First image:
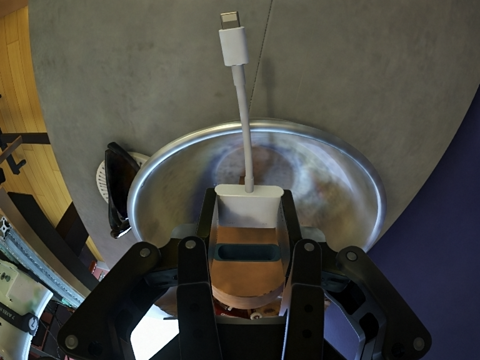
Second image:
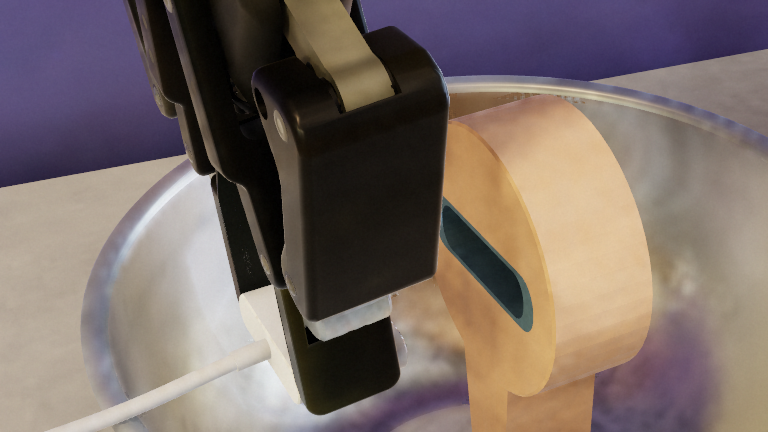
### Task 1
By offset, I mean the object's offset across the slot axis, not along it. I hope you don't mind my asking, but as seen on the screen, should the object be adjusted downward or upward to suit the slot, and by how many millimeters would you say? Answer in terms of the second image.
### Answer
Upward, 3.9 mm
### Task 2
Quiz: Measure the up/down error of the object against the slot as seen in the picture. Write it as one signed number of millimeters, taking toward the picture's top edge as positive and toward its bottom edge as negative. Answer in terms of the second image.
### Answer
-3.9 mm
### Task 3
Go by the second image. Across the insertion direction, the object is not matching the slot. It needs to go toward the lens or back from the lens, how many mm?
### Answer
Toward the lens, 3.0 mm.
